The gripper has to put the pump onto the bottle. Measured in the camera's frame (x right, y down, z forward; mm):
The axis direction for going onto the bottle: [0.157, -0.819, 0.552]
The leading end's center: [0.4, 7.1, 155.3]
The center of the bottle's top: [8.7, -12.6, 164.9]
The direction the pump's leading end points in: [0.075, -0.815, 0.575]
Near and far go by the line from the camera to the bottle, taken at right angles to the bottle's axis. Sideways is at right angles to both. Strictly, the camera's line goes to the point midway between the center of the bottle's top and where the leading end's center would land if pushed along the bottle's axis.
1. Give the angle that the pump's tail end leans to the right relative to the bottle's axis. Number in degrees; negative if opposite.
5
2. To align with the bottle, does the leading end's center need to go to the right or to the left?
right
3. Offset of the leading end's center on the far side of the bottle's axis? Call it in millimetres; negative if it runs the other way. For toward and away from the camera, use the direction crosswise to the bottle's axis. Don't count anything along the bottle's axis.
3
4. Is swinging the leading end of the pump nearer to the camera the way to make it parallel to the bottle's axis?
yes
